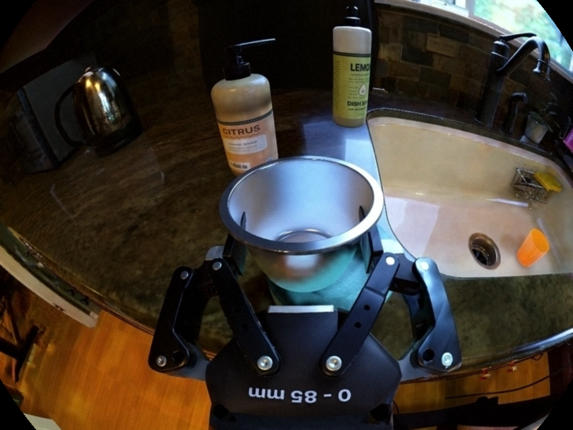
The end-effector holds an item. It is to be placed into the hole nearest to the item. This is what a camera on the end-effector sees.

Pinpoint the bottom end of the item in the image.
(304, 258)
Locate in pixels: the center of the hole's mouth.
(332, 256)
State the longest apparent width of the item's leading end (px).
81
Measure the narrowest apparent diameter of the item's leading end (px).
62
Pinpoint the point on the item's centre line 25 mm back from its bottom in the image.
(303, 233)
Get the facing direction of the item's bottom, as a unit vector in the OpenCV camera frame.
[0.10, 0.78, 0.62]
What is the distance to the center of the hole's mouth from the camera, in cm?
17.3 cm
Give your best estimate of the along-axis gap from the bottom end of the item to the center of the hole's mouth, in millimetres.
6.6
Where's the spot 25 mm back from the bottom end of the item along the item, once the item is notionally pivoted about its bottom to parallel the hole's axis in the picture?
(304, 237)
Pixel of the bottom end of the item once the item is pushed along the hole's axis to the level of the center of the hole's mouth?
(304, 263)
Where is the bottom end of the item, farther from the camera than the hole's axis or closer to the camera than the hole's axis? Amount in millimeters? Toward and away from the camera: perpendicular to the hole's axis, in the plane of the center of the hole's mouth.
7.7 mm closer
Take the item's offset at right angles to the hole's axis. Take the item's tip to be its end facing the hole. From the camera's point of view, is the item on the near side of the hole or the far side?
The near side.
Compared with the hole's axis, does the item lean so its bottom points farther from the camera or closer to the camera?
closer
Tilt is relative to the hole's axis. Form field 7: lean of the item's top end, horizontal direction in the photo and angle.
Left, 2°
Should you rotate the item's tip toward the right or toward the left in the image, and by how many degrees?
Toward the left, 2°
